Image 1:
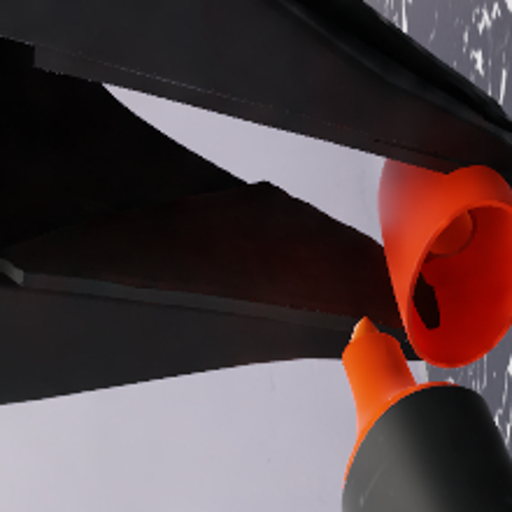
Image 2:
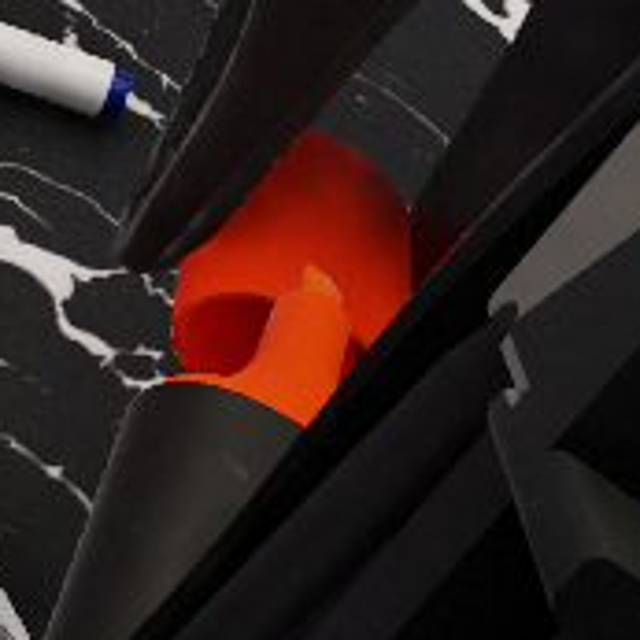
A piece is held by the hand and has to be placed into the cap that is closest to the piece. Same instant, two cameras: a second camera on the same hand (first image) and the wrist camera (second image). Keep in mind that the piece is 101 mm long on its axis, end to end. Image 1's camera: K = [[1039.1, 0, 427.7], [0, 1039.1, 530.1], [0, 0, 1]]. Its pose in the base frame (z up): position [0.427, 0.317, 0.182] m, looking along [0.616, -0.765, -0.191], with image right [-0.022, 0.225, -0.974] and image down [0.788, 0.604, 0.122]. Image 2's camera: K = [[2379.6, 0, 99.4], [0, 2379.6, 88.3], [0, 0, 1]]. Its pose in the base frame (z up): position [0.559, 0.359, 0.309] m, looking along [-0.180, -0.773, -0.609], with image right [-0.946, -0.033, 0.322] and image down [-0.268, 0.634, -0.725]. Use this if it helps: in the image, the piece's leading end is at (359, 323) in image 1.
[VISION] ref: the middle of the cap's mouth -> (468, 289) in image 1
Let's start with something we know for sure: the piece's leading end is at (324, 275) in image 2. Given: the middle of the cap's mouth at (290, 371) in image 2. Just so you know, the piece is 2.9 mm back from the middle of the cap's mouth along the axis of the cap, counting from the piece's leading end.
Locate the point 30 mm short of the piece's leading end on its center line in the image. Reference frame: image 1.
(420, 487)
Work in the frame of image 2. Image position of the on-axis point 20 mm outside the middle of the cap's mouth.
(277, 511)
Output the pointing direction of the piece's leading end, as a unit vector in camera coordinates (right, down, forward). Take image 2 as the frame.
[0.27, -0.60, 0.75]
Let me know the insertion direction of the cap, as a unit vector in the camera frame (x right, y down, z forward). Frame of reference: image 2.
[0.13, -0.57, 0.81]
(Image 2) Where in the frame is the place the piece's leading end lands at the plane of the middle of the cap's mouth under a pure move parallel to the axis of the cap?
(326, 256)
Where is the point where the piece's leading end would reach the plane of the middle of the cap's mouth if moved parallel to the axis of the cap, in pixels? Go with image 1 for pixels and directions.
(356, 311)
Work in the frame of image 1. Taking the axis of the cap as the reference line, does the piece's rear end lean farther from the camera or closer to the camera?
farther
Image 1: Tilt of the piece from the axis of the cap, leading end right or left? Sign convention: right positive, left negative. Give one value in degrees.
-4
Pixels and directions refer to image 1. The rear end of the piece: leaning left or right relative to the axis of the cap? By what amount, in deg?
right, 4°
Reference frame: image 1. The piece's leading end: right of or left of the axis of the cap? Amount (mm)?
left, 16 mm
